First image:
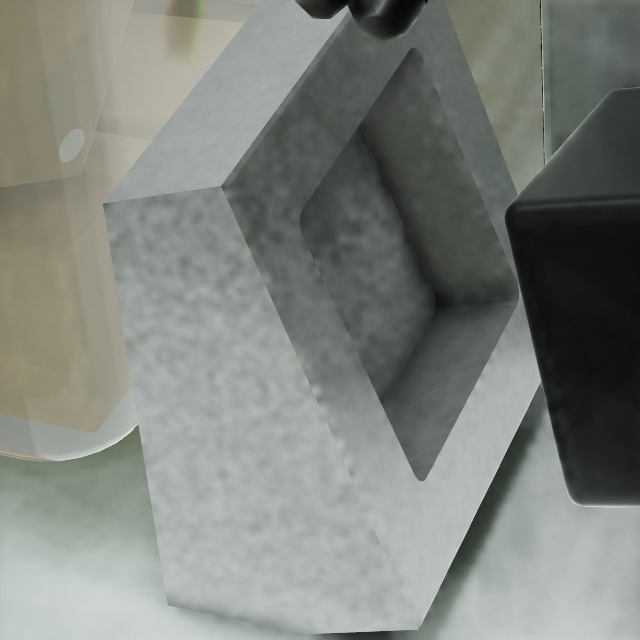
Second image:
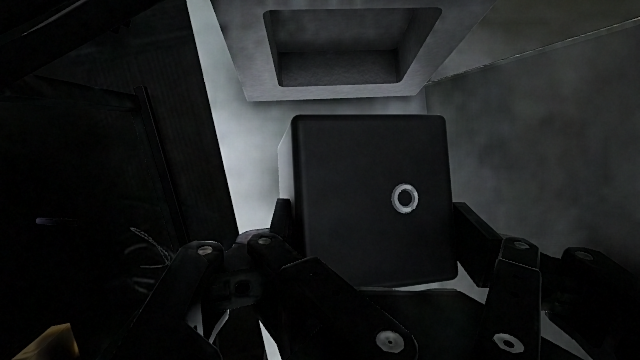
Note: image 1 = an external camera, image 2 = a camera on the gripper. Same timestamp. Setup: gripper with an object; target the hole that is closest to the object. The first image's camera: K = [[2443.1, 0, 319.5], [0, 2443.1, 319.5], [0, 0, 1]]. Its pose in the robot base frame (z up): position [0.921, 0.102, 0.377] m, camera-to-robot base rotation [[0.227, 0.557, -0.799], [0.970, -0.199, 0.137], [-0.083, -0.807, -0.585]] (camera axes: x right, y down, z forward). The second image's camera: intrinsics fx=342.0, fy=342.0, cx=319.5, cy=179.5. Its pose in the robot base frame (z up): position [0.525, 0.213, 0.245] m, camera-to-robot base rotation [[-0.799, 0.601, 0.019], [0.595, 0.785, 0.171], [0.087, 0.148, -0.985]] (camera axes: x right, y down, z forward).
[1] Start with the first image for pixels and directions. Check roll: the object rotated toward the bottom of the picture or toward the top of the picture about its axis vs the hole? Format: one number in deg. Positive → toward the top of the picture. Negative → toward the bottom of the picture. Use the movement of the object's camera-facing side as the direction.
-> 10
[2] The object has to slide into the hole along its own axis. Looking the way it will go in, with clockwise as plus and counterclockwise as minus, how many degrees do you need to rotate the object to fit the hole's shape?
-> -10°
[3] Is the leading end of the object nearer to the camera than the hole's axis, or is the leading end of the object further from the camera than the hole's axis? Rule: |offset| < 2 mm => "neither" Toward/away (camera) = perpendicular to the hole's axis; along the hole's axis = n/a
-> further
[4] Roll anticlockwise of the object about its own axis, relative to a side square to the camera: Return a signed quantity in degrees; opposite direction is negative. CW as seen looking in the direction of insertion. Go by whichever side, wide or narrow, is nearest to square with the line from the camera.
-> 23
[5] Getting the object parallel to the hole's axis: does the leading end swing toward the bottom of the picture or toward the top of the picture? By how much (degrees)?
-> down, 4°
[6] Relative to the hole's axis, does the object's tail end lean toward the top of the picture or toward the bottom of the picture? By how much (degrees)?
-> down, 4°
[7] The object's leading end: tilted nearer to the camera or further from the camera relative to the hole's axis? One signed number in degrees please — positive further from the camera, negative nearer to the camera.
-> -3
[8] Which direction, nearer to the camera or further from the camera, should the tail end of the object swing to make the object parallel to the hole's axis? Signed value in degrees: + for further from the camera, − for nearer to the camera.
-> -3
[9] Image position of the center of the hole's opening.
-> [418, 260]
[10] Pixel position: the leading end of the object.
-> [585, 293]
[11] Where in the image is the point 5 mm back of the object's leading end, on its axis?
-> [607, 292]
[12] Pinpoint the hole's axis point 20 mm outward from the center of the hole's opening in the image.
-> [498, 250]
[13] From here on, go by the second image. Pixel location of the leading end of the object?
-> [350, 130]
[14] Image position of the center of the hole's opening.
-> [346, 54]
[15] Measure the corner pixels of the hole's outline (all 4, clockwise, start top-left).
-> [262, 10], [452, 6], [399, 83], [274, 87]
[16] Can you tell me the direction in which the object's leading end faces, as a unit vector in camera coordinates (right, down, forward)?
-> [-0.07, -1.00, 0.07]
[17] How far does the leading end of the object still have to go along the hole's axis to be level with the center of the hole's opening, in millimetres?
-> 36 mm
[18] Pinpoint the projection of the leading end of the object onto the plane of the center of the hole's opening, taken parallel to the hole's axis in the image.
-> [345, 68]
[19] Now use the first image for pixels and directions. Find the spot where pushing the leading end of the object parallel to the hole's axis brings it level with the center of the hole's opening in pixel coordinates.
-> [442, 309]
